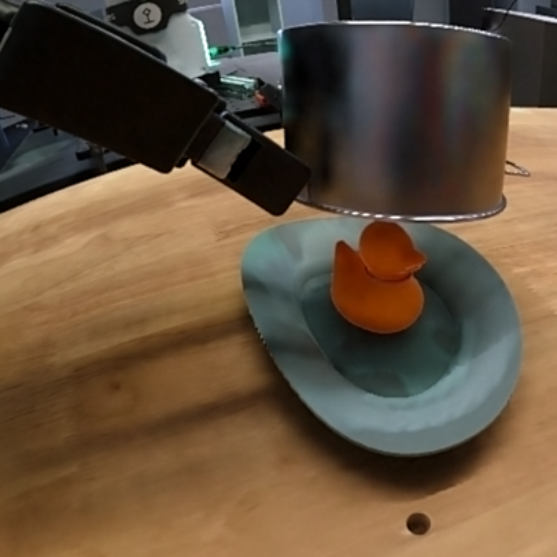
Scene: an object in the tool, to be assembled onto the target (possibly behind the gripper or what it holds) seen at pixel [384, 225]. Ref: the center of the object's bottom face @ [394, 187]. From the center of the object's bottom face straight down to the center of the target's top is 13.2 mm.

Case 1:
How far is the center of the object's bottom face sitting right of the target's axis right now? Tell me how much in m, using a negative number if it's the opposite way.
+0.0040
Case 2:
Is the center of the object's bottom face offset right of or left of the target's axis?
right
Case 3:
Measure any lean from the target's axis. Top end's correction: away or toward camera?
toward
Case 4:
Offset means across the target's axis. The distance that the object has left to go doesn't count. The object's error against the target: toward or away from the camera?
Away
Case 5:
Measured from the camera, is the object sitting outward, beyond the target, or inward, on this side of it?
Outward
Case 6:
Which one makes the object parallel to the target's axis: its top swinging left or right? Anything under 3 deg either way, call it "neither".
neither
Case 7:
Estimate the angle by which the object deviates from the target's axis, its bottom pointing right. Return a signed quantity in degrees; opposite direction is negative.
-1
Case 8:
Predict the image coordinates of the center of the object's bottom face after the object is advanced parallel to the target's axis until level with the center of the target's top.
[393, 214]
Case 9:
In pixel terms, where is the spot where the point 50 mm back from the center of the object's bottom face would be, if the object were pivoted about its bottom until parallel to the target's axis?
[392, 74]
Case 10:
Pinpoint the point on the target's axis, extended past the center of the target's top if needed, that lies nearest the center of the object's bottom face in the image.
[384, 197]
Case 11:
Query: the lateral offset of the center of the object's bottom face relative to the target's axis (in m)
0.0117 m
